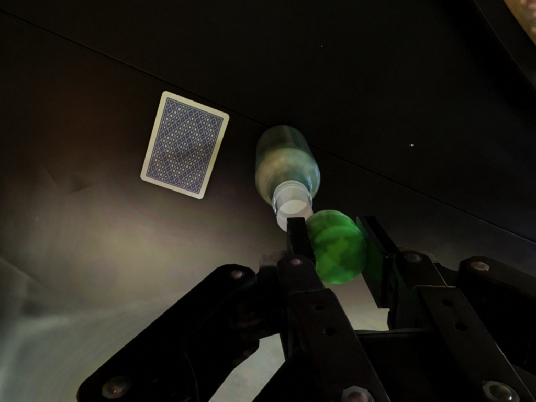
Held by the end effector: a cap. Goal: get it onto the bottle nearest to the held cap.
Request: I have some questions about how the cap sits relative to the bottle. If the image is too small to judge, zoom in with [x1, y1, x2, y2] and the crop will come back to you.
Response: [220, 120, 410, 310]
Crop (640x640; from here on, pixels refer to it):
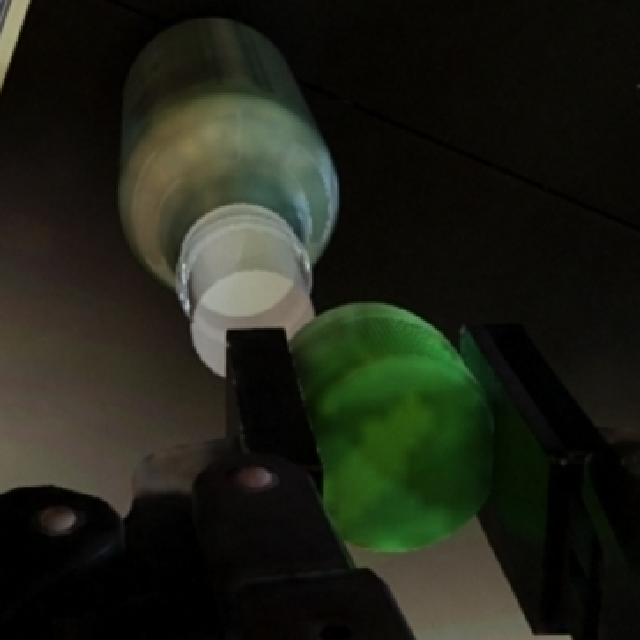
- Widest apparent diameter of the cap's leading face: 190 px
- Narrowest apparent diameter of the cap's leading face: 176 px
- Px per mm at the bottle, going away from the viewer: 5.5
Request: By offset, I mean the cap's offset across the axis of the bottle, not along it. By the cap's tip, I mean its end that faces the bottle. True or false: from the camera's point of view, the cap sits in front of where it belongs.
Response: True
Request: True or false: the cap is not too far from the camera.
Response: True
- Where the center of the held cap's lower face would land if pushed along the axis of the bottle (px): (320, 269)
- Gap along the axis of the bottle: 45.6 mm
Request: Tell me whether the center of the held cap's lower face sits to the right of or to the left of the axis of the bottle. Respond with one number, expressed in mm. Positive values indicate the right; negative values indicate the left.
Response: 13.3
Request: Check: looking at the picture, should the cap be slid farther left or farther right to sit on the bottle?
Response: Farther left
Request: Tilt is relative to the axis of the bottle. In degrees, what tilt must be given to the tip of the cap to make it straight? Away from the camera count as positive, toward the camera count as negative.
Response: -7°
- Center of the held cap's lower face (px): (363, 392)
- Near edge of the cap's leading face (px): (340, 305)
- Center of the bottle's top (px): (253, 327)
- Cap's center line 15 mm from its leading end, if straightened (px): (382, 447)
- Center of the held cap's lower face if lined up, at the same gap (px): (278, 462)
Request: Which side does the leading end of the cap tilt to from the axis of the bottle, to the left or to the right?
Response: Left
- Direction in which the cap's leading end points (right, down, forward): [-0.02, -0.24, 0.97]
